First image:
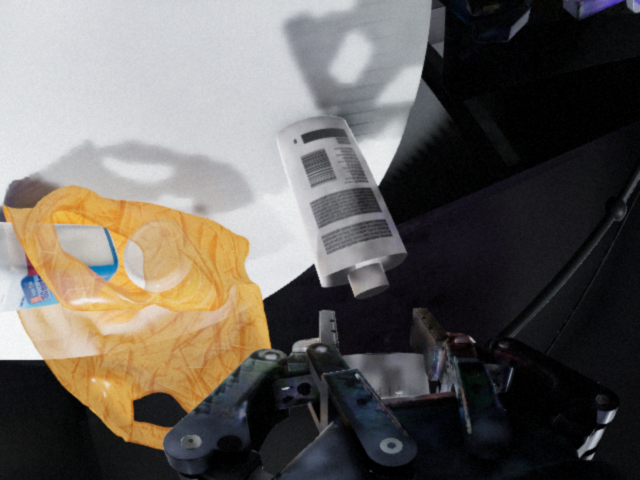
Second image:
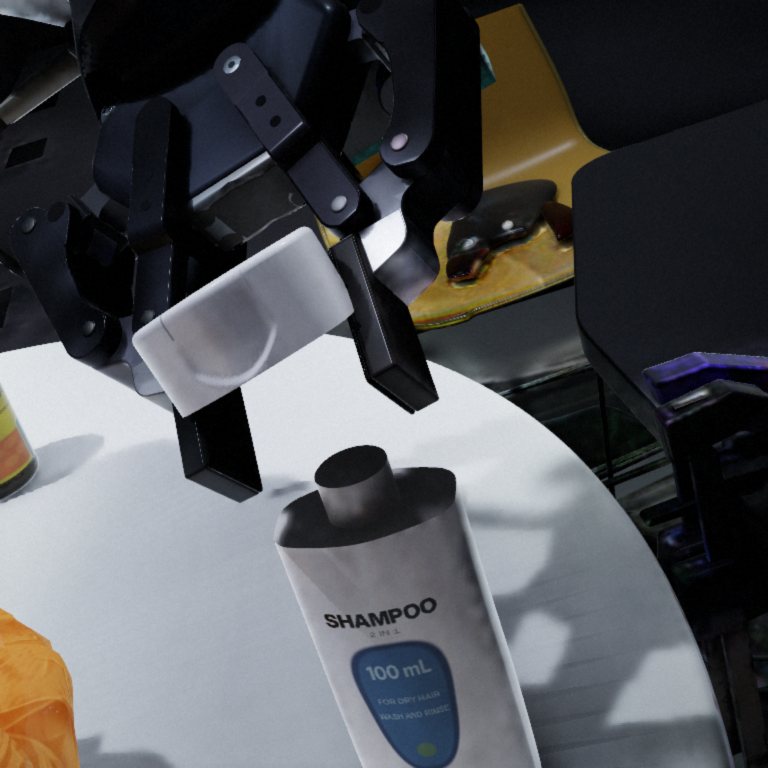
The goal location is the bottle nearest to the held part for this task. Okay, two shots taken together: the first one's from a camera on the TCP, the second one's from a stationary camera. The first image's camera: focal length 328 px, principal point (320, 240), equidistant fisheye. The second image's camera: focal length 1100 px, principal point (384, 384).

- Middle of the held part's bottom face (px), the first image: (377, 361)
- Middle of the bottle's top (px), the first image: (372, 292)
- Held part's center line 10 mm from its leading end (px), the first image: (378, 381)
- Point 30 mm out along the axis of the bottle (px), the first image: (393, 349)
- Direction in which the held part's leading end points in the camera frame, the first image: [0.01, -0.80, 0.59]
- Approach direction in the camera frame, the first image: [-0.29, -0.87, 0.40]
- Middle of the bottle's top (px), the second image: (350, 465)
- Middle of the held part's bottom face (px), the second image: (270, 361)
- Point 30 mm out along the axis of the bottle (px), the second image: (311, 354)
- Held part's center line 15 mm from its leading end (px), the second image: (232, 304)
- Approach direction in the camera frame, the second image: [0.28, 0.86, 0.42]
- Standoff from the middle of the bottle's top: 32.6 mm
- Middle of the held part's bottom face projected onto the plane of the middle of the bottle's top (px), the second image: (315, 483)
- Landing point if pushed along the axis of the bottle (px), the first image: (356, 299)
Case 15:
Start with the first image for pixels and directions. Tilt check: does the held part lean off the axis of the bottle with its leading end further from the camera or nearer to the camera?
Further
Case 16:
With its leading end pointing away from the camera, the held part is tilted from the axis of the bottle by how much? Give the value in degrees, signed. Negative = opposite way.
+16
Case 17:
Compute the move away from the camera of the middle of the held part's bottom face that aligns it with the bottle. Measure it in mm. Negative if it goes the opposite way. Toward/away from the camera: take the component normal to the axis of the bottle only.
-3.2
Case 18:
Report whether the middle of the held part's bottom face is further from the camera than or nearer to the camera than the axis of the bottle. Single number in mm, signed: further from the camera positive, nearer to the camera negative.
+3.2
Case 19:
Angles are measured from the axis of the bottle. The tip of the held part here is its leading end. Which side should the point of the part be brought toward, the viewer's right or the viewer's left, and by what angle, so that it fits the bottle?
The viewer's left, 14°
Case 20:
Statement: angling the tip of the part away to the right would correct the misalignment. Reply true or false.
false
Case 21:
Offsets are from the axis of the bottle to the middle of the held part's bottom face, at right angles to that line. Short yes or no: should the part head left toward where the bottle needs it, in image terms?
No
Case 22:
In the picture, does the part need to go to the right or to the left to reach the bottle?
It needs to go to the right.
